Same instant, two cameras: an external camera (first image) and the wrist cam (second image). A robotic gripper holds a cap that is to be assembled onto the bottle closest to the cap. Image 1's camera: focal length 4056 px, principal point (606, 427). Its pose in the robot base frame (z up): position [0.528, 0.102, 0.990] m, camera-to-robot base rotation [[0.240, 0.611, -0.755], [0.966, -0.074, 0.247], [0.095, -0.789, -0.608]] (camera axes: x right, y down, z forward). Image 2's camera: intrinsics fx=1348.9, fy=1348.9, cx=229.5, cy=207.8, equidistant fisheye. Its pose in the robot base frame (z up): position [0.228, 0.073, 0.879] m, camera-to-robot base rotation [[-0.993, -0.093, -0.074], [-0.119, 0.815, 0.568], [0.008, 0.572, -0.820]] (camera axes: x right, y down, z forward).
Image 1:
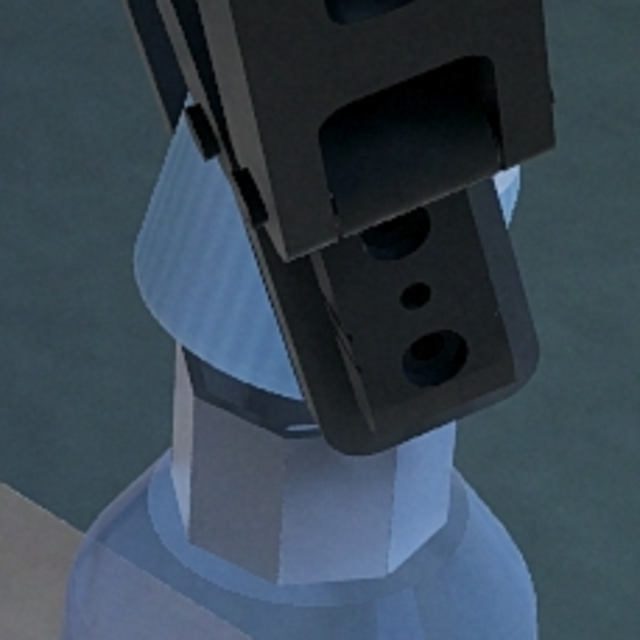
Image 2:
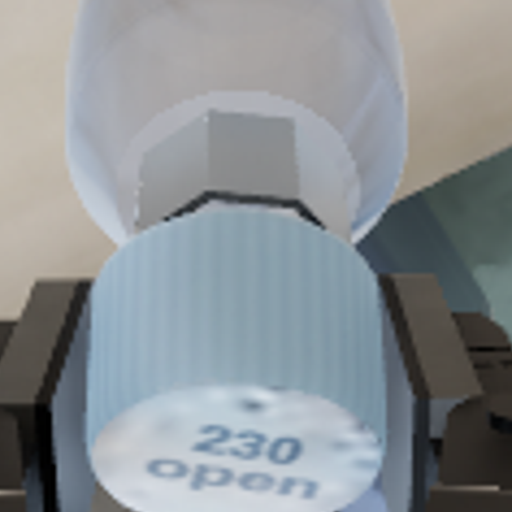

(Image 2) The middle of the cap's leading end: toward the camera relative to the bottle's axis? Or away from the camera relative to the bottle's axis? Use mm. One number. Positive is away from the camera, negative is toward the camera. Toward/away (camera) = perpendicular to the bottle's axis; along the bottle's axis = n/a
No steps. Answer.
-2
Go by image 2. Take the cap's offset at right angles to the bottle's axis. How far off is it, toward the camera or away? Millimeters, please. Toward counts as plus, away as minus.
+2 mm
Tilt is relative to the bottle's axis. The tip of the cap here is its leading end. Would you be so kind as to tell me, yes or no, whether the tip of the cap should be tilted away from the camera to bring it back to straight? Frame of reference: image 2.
Yes
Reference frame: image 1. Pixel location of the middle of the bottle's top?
(318, 353)
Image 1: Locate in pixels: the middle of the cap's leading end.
(299, 306)
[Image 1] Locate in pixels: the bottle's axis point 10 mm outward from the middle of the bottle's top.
(323, 271)
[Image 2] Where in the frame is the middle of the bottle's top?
(239, 284)
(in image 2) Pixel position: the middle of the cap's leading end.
(236, 301)
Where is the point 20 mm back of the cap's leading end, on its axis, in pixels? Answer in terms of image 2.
(236, 447)
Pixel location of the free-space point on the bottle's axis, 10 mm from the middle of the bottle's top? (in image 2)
(240, 337)
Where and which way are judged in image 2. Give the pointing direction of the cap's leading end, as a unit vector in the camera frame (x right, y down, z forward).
[0.00, -0.75, 0.67]
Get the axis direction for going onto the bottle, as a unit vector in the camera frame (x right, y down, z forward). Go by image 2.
[-0.01, -0.57, 0.82]
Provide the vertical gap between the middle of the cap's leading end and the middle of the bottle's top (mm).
7 mm
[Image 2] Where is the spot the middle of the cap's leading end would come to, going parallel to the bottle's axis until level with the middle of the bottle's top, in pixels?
(235, 268)
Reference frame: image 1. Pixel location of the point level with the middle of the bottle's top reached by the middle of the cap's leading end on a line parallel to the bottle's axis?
(296, 359)
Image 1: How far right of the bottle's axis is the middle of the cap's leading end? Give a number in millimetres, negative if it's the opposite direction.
-2
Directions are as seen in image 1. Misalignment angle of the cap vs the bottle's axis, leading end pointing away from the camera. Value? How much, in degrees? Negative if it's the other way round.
-4
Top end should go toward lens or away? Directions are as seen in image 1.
toward
